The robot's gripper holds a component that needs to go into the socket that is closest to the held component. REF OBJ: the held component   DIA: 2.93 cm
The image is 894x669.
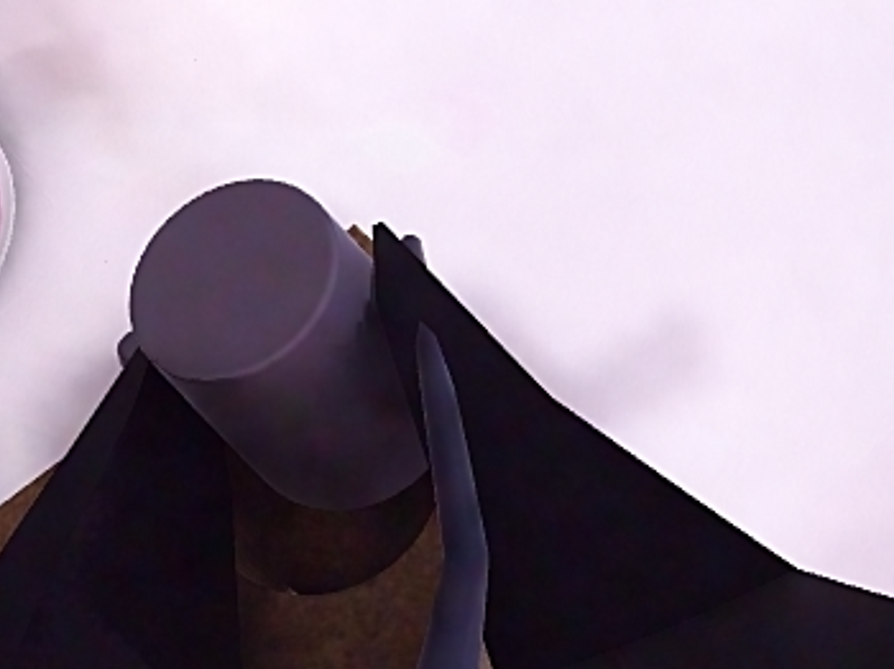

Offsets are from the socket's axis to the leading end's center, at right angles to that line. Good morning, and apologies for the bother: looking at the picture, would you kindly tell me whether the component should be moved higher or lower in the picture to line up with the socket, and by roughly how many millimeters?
Lower, by 7.8 mm
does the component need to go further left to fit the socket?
yes
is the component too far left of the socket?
no
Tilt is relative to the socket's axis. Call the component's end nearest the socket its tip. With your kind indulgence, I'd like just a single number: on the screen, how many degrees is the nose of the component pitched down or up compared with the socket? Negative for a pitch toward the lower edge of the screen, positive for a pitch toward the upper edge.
+2°
